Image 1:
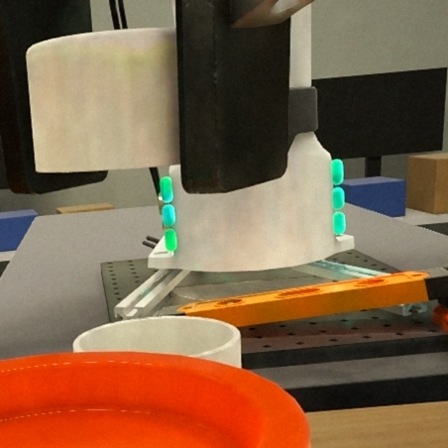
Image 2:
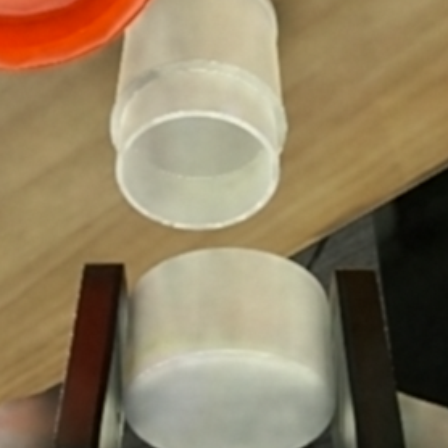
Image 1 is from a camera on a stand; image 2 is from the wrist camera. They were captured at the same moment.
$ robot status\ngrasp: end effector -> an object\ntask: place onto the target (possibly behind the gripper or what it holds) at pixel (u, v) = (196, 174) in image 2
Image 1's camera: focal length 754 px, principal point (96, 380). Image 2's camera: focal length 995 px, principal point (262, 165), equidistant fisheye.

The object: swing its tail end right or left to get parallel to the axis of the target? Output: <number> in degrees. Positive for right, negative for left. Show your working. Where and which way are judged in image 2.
Leading end at (227, 312)
20 mm back along its center line: (228, 417)
If it were straight, that would be at (228, 415)
The difference has a component of 0.6 px right
At about 6.67 px/mm, that's 0.6 / 6.67 = 0.1 mm
Its tail end leans asin(0.1 / 20) = 0° that way
So: 0

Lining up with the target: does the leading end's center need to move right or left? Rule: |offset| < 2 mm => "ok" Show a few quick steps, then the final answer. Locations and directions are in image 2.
Leading end at (227, 312), target at (196, 174)
Gap along the axis ≈ 29.2 mm
Pushed straight on, it lands at (227, 187)
Its miss has a component of 31.1 px right
Scale that way ≈ 5.5 px/mm
Offset = 31.1 / 5.5 = 5.7 mm
So: Left

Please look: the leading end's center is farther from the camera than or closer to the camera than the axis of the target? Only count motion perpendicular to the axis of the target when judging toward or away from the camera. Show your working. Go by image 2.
Image 2: leading end at (227, 312), target at (196, 174)
Image 1: leading end at (130, 165), target at (155, 335)
Let g be the gap along the axis, d the offset away from image 2's camera, and s the offset to the right in image 2
s ≈ 5.7 mm
In image 2 it looks 22.2 mm out along the axis: 0.69 g + 0.73 d - 0.02 s = 22.2
In image 1 it looks 29.7 mm out along the axis: 0.96 g + 0.22 d + 0.17 s = 29.7
Solving: g = 29.3 mm, d = 2.9 mm
So: Farther

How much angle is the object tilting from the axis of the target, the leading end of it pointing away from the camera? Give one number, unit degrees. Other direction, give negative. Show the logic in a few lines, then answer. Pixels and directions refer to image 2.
If it were straight, the object would be seen about 51° from end-on
It's seen about 53° from end-on
Its tail end leans 53 - 51 = 2° farther from the camera, so its leading end points closer to the camera
So: -2
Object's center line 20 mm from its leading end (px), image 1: (123, 39)
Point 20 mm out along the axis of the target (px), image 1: (148, 222)
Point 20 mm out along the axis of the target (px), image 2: (194, 257)
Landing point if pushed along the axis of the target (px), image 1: (141, 328)

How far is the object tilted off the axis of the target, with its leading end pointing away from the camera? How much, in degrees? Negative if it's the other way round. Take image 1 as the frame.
-1
